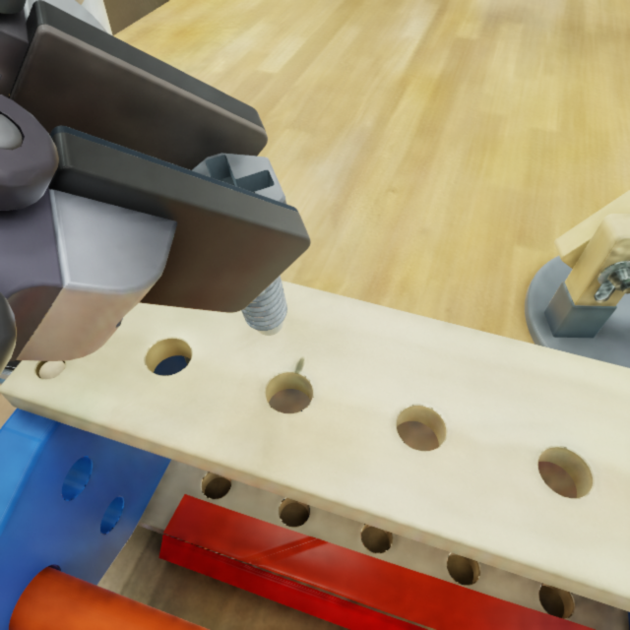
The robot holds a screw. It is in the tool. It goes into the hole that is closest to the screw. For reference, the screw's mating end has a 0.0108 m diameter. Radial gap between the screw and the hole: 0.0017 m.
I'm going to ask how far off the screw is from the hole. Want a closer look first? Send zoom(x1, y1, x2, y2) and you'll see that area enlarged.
zoom(220, 260, 450, 490)
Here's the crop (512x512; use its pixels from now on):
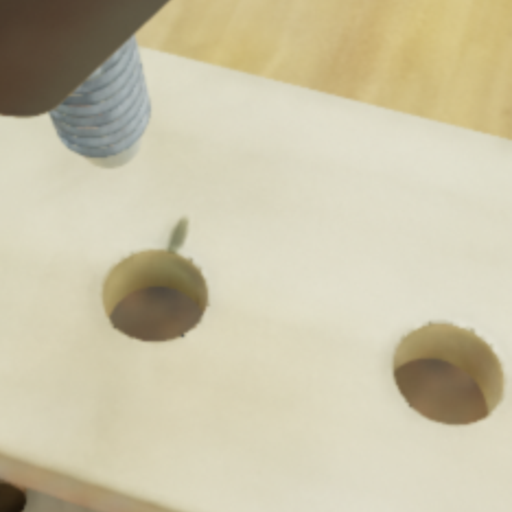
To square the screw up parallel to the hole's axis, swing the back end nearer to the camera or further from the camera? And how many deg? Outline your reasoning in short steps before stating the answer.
Lower end at (111, 142)
10 mm back along its center line: (98, 102)
If it were straight, that would be at (107, 85)
The difference has a component of 14.7 px nearer to the camera
At about 6.86 px/mm, that's 14.7 / 6.86 = 2.1 mm
Its back end leans asin(2.1 / 10) = 12° that way, so its lower end points further from the camera
So: further, 12°
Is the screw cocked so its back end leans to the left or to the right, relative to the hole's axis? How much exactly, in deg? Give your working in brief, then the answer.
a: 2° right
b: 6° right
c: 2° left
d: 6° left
Lower end at (111, 142)
10 mm back along its center line: (98, 102)
If it were straight, that would be at (107, 85)
The difference has a component of 8.8 px to the left
At about 9.15 px/mm, that's 8.8 / 9.15 = 1.0 mm
Its back end leans asin(1.0 / 10) = 6° that way, so its lower end points to the right
So: d
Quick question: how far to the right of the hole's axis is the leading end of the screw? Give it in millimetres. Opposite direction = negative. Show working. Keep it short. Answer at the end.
Lower end at (111, 142), hole at (155, 293)
Gap along the axis ≈ 28.5 mm
Pushed straight in, it lands at (121, 270)
Its miss has a component of 32.2 px to the left
Scale that way ≈ 7.32 px/mm
Offset = 32.2 / 7.32 = 4.4 mm
So: -4.4
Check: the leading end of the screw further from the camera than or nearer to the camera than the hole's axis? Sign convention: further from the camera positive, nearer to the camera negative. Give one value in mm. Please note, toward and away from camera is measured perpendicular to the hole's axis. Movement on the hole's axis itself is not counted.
4.0
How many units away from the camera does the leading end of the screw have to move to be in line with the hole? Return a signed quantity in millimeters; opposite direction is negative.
-4.0
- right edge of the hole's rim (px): (208, 289)
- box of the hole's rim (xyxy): [102, 248, 208, 341]
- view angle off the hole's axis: 31°
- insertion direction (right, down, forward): [-0.02, 0.64, 0.77]
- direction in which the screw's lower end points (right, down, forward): [0.05, 0.45, 0.89]
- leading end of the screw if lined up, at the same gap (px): (150, 167)
